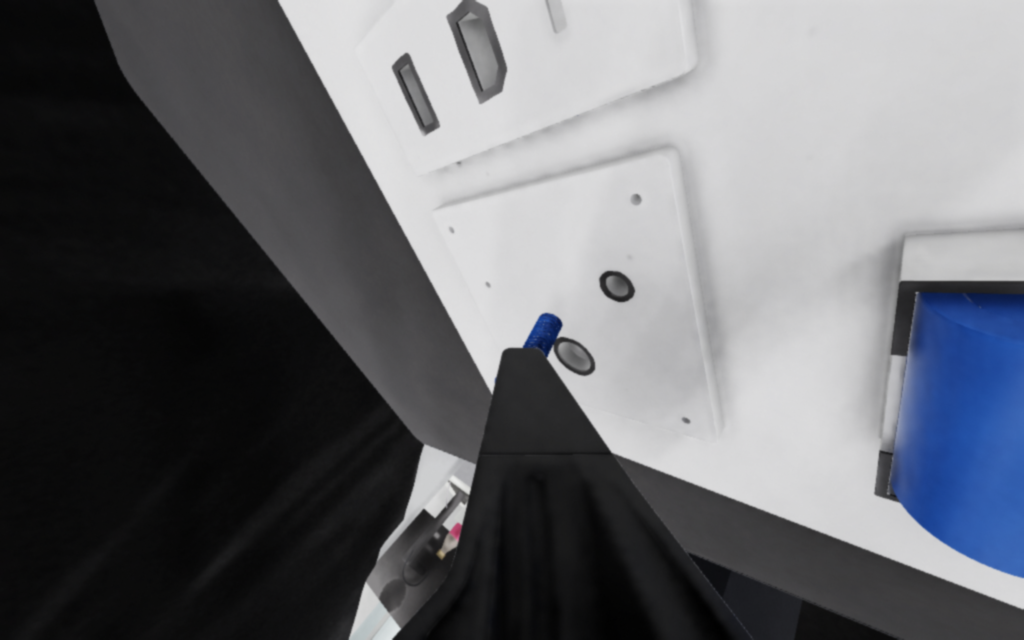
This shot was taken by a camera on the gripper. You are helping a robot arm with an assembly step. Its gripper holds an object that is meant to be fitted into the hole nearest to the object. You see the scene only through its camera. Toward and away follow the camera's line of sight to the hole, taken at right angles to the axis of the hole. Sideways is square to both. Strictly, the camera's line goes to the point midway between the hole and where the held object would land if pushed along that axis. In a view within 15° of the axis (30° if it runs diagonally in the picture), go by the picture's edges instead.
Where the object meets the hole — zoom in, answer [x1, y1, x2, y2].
[490, 250, 650, 410]
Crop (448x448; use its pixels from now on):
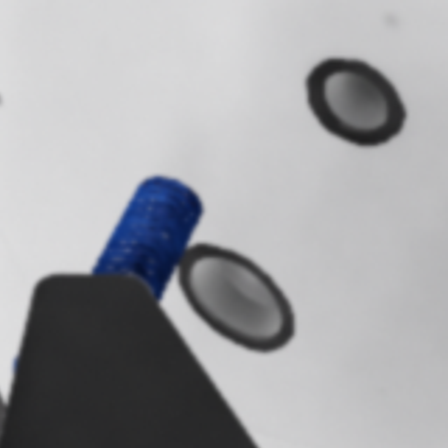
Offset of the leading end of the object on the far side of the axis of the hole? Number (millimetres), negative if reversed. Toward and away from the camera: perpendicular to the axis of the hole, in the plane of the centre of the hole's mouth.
7.9
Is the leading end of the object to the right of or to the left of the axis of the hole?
Left
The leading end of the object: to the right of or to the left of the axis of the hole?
Left
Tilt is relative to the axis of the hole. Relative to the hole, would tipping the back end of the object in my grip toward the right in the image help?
No
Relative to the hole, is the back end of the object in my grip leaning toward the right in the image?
Yes
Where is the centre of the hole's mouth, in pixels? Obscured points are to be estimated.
(353, 103)
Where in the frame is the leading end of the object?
(170, 198)
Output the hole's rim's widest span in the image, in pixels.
72
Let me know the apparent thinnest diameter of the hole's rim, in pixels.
53
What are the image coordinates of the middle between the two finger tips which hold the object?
(89, 325)
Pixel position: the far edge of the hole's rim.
(334, 121)
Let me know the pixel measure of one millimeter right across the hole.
8.2
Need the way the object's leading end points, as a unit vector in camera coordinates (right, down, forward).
[0.44, -0.70, 0.57]
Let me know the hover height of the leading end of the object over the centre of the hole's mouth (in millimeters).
23.8
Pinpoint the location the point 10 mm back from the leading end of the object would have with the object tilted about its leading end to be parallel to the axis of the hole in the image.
(120, 249)
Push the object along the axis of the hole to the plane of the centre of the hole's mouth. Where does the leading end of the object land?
(273, 93)
